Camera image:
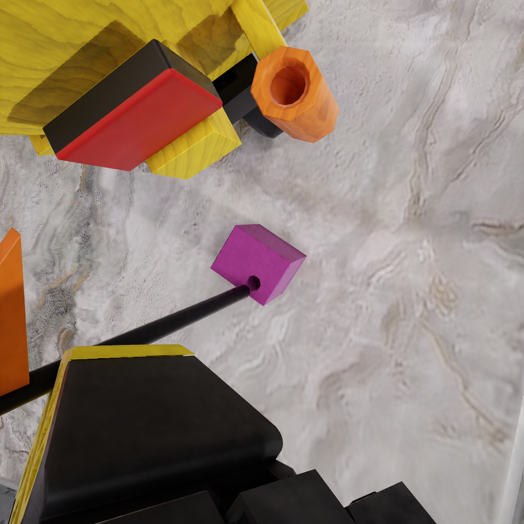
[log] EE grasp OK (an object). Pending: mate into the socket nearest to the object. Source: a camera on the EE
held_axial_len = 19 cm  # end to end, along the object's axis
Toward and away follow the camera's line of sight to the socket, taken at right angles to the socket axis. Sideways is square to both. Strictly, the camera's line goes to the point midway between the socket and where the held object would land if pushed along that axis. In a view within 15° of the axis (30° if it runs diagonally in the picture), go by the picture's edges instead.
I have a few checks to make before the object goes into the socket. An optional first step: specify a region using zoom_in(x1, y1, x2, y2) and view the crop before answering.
zoom_in(200, 250, 300, 350)
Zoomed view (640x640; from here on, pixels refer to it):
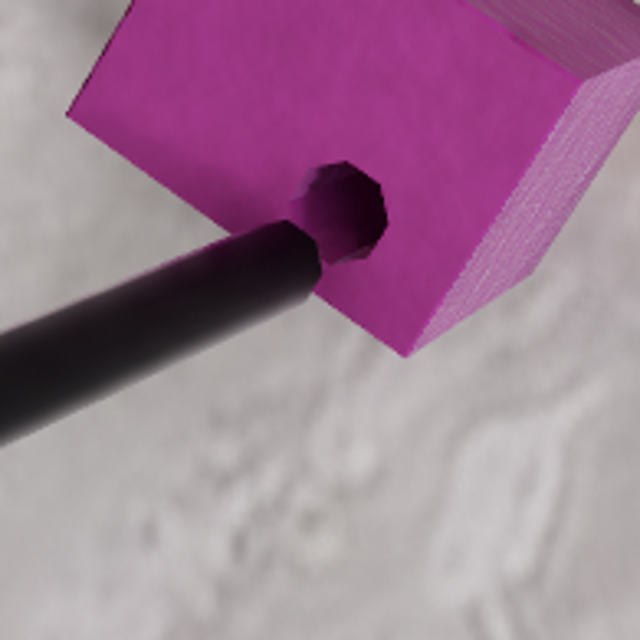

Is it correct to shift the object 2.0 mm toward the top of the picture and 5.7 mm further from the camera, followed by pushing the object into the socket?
No. That move goes the wrong way. Tilt the object's back end 8° nearer to the camera, pivoting on its leading end. Move the object 2.0 mm toward the top of the picture and 5.7 mm nearer to the camera. Then guide it straight in.

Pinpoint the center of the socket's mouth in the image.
(338, 213)

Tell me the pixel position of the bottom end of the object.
(290, 259)

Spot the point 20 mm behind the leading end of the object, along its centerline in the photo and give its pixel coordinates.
(188, 304)

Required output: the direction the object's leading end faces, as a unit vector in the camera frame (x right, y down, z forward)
[0.41, -0.14, 0.90]

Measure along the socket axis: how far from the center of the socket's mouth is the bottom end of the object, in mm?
1.8 mm

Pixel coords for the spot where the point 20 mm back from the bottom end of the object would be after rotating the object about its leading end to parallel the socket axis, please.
(214, 296)

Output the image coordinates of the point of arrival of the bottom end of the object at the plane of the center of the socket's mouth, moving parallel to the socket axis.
(296, 256)
